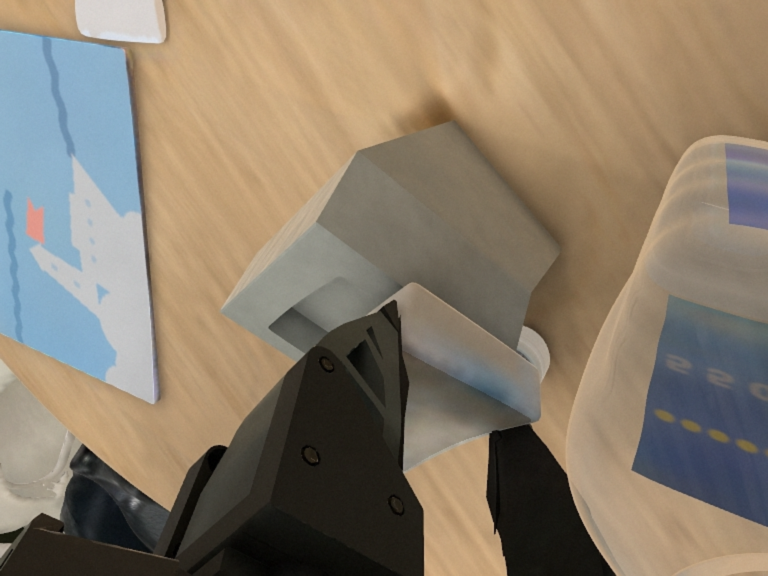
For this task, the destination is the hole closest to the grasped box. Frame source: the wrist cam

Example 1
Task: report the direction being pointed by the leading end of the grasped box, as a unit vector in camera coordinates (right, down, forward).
[0.21, -0.67, 0.71]
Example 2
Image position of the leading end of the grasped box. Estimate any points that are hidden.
(413, 366)
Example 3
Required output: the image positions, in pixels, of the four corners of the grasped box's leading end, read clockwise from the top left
(301, 364), (414, 274), (541, 368), (412, 434)
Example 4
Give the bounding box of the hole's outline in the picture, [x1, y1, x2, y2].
[264, 271, 459, 392]
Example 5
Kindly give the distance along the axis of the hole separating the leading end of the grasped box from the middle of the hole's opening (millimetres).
15.4
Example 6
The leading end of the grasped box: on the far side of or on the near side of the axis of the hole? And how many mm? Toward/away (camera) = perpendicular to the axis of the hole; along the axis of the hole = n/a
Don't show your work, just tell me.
28.9 mm to the near side
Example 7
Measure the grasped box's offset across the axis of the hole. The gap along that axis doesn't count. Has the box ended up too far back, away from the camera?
No
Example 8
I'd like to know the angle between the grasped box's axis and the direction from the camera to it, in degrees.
52
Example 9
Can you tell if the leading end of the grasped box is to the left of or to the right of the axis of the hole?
Right
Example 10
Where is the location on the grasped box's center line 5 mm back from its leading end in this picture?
(411, 378)
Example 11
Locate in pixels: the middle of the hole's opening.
(354, 341)
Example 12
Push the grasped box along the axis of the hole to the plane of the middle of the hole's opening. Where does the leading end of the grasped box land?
(427, 328)
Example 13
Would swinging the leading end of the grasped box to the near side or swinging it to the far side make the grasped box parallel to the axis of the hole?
Near side
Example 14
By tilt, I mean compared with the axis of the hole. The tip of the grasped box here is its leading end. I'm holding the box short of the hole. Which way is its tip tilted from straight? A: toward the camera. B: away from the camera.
B
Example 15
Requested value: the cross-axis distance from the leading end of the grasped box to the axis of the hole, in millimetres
36.8
